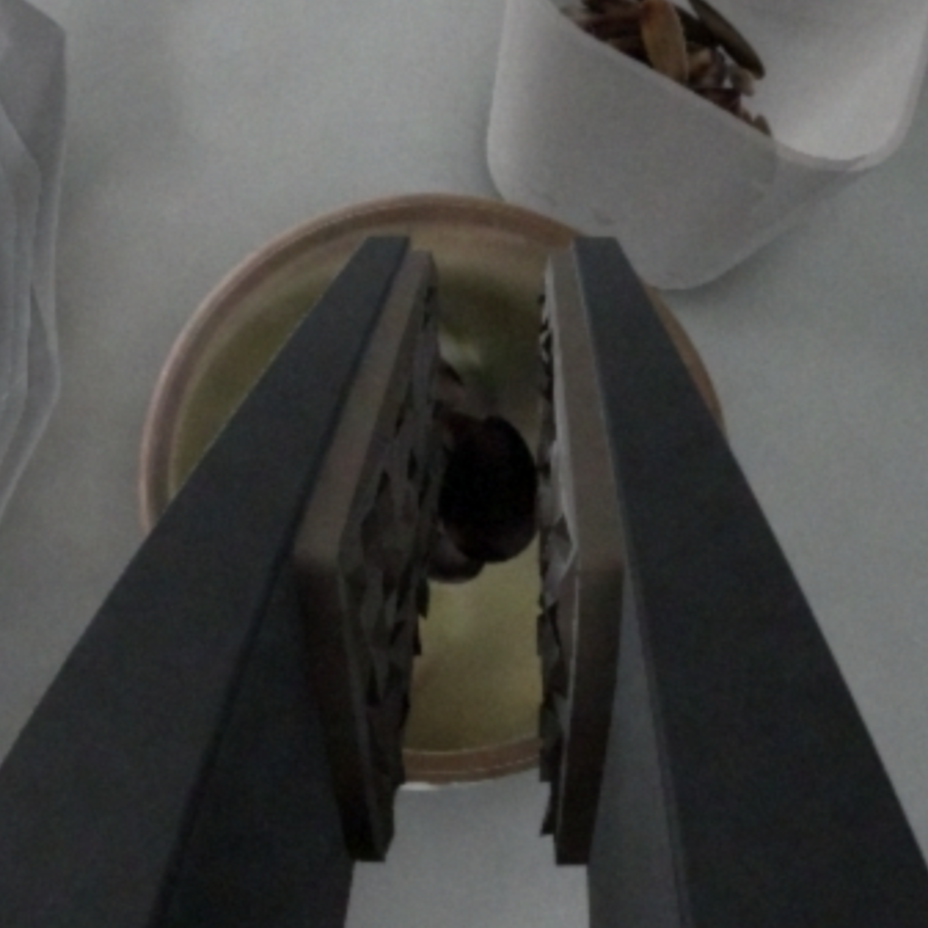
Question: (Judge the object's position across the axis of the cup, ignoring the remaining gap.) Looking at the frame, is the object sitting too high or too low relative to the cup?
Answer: Too low
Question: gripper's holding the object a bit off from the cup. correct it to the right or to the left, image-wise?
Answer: to the left
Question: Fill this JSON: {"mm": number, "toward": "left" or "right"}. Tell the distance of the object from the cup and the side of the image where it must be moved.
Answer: {"mm": 4.3, "toward": "left"}
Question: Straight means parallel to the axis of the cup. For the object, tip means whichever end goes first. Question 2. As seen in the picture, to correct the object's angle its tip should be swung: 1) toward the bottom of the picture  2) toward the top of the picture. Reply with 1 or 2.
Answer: 1
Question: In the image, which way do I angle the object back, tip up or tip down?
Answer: Tip down
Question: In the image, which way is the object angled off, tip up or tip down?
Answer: Tip up
